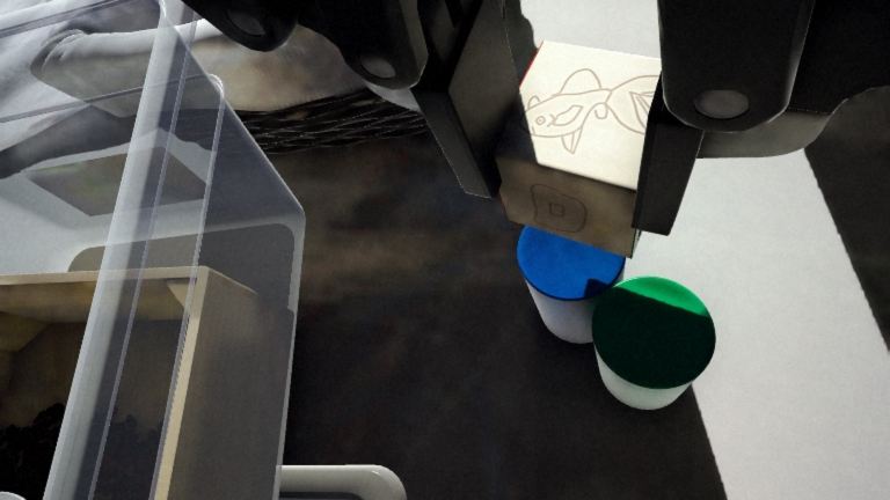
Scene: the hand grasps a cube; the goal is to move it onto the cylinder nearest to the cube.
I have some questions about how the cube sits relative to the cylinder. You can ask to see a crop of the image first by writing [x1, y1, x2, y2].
[450, 50, 780, 380]
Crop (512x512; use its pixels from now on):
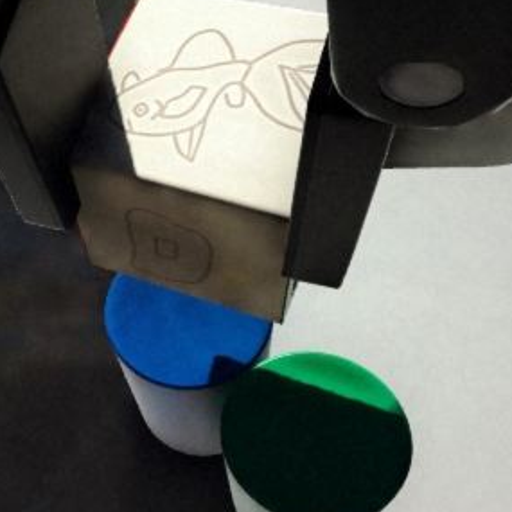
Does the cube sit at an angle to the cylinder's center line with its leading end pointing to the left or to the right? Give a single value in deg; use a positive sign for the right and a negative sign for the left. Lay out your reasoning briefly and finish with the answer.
Leading end at [216, 213]
20 mm back along its center line: [214, 136]
If it were straight, that would be at [211, 144]
The difference has a component of 4.6 px to the right
At about 7.79 px/mm, that's 4.6 / 7.79 = 0.6 mm
Its top leans asin(0.6 / 20) = 2° that way, so its leading end points to the left
=> -2
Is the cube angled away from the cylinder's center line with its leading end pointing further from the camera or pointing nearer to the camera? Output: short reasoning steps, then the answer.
If it were straight, the cube would be seen about 28° from end-on
It's seen about 31° from end-on
Its top leans 31 - 28 = 3° further from the camera, so its leading end points nearer to the camera
=> Nearer
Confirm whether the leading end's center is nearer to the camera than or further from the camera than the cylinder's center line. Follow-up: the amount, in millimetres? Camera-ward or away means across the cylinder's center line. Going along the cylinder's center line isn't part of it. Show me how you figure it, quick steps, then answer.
Leading end at [216, 213], cylinder at [186, 308]
Gap along the axis ≈ 20.6 mm
Pushed straight on, it lands at [220, 266]
Its miss has a component of 37.4 px further from the camera
Scale that way ≈ 5.14 px/mm
Offset = 37.4 / 5.14 = 7.3 mm
=> Further, 7.3 mm
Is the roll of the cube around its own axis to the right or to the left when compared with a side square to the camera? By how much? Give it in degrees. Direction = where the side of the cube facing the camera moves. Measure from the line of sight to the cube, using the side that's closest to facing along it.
Left, 22 degrees
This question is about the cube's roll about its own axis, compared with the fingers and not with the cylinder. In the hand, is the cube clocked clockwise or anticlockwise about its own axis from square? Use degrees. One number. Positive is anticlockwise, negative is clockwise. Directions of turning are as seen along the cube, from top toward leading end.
-5
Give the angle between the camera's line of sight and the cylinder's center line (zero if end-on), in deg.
21 degrees
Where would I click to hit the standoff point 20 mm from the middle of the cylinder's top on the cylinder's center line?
[177, 263]
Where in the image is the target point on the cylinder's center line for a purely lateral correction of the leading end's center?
[177, 261]
